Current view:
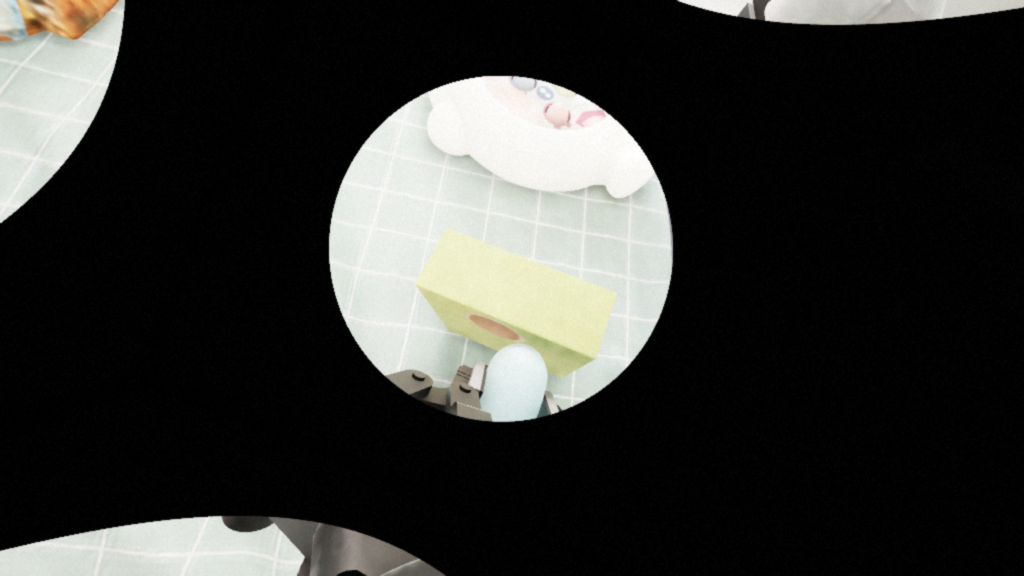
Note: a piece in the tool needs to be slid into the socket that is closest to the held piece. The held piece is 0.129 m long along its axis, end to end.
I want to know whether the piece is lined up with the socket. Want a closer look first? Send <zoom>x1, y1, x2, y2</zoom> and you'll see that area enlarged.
<zoom>470, 240, 680, 450</zoom>
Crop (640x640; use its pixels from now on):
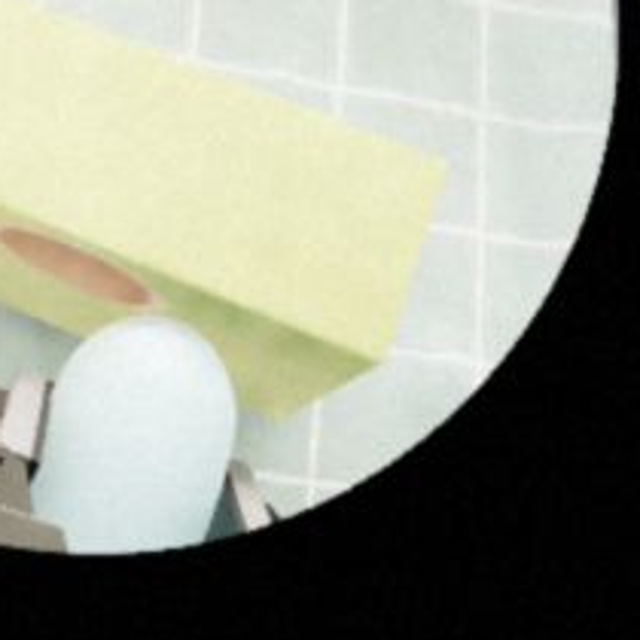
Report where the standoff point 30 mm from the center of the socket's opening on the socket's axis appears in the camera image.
(5, 420)
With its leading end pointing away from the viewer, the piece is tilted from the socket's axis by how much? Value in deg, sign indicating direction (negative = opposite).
4
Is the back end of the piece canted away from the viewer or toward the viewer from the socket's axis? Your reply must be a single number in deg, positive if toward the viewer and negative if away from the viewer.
4
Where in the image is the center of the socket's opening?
(74, 267)
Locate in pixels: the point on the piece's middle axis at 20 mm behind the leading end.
(136, 433)
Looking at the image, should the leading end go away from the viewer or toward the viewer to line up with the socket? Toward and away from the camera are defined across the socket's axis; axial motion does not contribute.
away
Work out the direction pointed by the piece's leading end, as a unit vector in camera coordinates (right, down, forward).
[0.34, -0.85, 0.40]
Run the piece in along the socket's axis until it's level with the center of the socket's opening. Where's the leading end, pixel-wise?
(184, 301)
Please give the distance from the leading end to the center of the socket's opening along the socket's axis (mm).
4 mm
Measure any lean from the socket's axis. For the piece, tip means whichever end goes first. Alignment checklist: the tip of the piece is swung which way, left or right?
left
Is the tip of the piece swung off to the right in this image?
No.
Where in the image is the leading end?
(175, 322)
